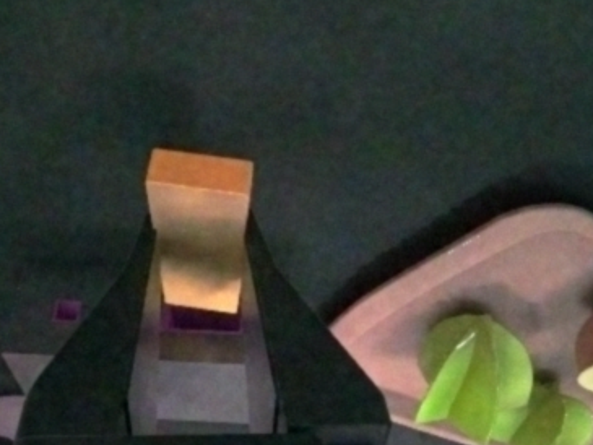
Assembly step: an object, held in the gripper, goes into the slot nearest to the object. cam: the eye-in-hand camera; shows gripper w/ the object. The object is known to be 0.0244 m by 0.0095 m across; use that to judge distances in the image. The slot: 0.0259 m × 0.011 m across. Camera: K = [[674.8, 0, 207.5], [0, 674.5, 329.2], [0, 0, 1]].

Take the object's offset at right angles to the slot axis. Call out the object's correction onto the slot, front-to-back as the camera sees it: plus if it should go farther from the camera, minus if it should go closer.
+3 mm
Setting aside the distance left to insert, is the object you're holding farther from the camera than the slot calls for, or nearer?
Nearer
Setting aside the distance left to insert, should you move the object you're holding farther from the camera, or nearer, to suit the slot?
Farther
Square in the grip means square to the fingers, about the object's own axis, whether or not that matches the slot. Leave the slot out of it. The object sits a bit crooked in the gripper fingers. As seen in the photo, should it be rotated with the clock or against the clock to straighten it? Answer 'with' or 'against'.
against
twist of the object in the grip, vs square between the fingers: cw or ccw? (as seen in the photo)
cw
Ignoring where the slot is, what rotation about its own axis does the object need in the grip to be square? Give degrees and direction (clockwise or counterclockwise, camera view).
10° counterclockwise
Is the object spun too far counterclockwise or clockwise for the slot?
Clockwise
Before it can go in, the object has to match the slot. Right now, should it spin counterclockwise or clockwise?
counterclockwise
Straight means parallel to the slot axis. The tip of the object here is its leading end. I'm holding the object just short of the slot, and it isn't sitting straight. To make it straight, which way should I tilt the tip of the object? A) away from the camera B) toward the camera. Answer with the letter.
B
